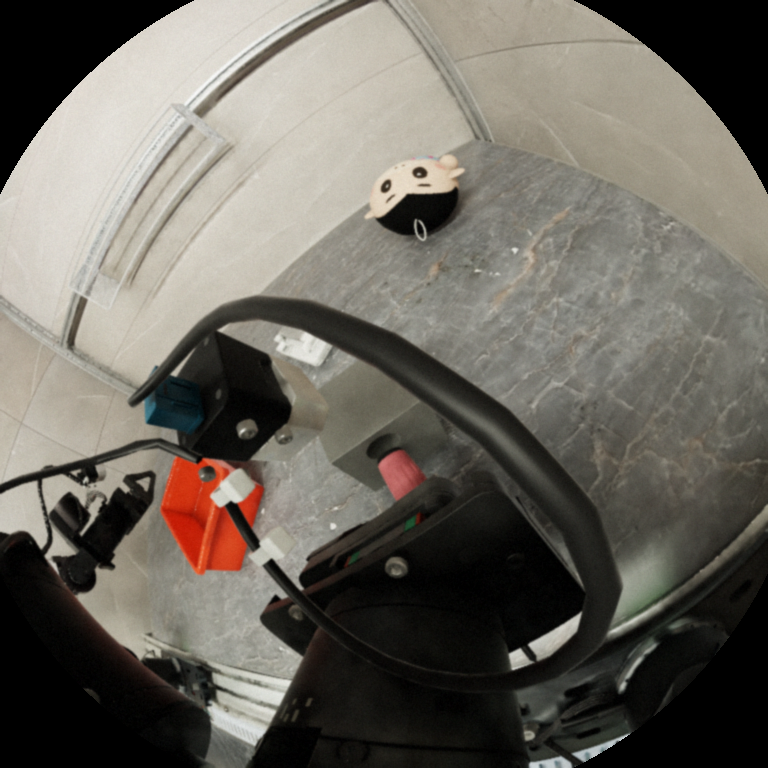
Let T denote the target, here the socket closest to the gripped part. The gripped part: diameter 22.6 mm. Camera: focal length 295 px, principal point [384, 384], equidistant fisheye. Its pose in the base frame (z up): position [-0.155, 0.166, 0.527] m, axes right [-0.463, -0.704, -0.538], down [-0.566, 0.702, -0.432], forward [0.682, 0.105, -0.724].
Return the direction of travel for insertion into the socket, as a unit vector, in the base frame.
[1.00, -0.05, 0.00]
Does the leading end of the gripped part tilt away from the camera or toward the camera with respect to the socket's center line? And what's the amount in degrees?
toward, 11°
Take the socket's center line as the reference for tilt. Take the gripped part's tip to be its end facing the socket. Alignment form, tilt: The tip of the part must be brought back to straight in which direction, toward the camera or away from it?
The tip must be brought back 11° away from the camera.
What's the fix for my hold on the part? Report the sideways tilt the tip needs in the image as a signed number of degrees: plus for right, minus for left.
2°
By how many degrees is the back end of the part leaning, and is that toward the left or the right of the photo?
2°, toward the right.
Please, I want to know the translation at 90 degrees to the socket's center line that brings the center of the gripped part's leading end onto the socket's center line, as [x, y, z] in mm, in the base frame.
[0.0, -0.1, 0.4]
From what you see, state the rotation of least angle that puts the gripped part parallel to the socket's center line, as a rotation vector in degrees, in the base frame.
[1, 12, 1]
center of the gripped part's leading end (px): [387, 453]
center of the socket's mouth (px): [383, 446]
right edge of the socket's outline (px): [400, 437]
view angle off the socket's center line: 58°
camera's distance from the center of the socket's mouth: 19.1 cm
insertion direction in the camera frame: [-0.43, -0.60, 0.68]
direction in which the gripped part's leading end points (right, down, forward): [-0.51, -0.69, 0.51]
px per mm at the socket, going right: 1.6
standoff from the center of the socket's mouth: 5.9 mm
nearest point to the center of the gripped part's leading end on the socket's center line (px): [387, 453]
